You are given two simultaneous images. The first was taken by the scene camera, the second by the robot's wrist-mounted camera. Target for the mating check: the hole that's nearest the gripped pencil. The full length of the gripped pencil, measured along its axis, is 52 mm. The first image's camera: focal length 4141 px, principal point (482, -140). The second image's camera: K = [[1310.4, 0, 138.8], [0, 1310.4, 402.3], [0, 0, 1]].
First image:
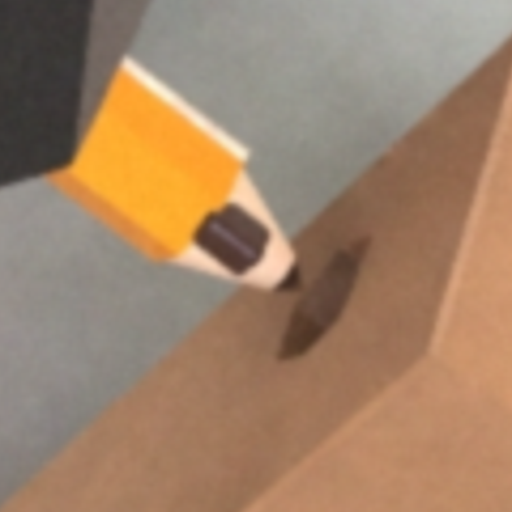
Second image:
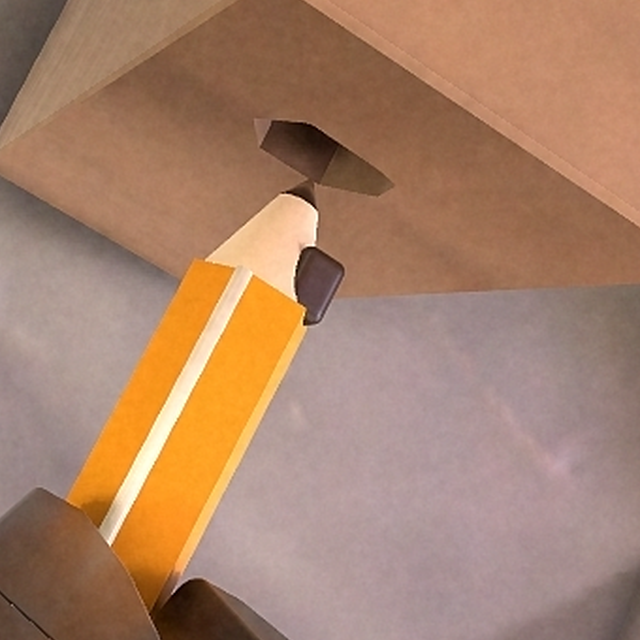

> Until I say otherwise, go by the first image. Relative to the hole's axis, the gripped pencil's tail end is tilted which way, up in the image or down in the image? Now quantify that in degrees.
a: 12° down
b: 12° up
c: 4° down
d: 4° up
d
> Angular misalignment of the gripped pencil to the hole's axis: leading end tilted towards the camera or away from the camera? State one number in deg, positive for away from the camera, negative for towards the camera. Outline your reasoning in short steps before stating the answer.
If it were straight, the gripped pencil would be seen about 75° from end-on
It's seen about 74° from end-on
Its tail end leans 75 - 74 = 1° towards the camera, so its leading end points away from the camera
So: 1
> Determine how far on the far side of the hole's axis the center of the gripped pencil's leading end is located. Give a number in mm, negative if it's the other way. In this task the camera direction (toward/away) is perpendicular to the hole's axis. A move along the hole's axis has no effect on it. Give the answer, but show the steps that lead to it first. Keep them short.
The first image: leading end at (306, 292), hole at (324, 299)
The second image: leading end at (312, 176), hole at (319, 158)
Let g be the gap along the axis, d the offset away from the first image's camera, and s the offset downward in the first image
s ≈ 0.2 mm
In the first image it looks 1.3 mm out along the axis: 0.96 g + 0.26 d = 1.3
In the second image it looks 0.2 mm across the axis (right is positive): -0.9 d + 0.43 s = 0.2
Solving: g = 1.4 mm, d = -0.1 mm
So: -0.1
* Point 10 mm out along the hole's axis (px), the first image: (211, 225)
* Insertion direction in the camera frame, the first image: [0.80, 0.56, 0.24]
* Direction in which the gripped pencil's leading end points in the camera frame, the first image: [0.75, 0.62, 0.25]
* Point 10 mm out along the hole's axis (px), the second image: (258, 279)
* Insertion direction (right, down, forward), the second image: [0.45, -0.89, 0.09]
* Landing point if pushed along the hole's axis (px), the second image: (321, 159)
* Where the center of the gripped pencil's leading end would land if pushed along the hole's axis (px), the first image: (322, 302)
